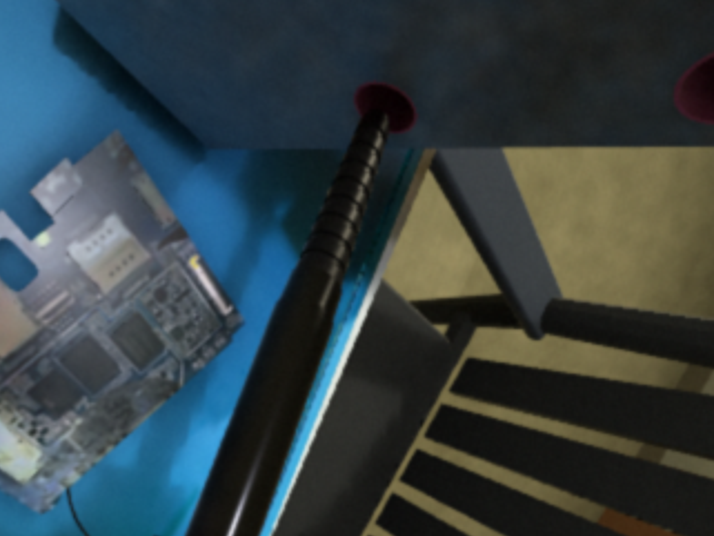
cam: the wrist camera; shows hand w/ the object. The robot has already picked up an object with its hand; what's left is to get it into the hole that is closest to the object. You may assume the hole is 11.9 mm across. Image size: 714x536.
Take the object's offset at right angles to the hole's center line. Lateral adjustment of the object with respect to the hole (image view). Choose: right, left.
Right
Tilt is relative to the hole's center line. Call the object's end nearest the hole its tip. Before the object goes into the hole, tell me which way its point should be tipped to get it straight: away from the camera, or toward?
Toward
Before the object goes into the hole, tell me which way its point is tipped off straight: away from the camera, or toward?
Away
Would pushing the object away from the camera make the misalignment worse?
Yes
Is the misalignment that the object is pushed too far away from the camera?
Yes
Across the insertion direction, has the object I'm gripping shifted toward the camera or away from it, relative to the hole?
It has shifted away from the camera.
